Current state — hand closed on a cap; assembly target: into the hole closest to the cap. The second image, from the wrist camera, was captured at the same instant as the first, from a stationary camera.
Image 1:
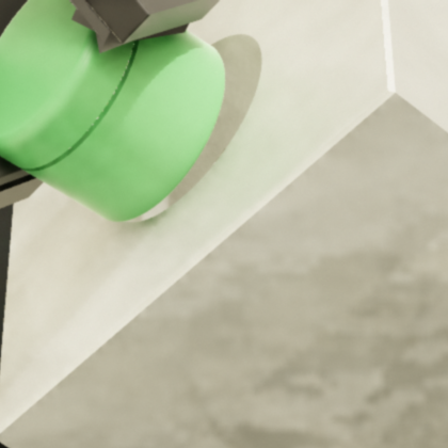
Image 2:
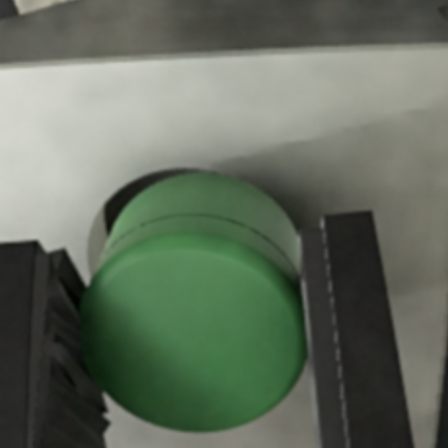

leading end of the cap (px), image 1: [158, 133]
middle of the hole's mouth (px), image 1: [185, 127]
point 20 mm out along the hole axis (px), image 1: [89, 57]
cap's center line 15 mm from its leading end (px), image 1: [86, 87]
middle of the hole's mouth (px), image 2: [190, 263]
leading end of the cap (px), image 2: [204, 265]
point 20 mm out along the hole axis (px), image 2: [177, 333]
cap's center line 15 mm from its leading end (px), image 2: [197, 308]
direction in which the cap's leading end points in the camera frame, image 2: [0.03, -0.28, 0.96]
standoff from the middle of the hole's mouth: 3.1 mm
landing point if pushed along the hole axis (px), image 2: [205, 255]
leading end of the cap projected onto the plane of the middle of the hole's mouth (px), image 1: [173, 143]
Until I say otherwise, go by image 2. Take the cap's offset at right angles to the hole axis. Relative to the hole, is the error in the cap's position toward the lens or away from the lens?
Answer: Toward the lens
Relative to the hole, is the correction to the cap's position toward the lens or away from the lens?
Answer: Away from the lens
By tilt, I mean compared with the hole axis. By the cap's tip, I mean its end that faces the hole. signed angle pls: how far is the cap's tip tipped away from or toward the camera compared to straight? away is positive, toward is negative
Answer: +6°
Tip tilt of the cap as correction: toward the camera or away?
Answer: As correction, the tip should be tilted 6° toward the camera.
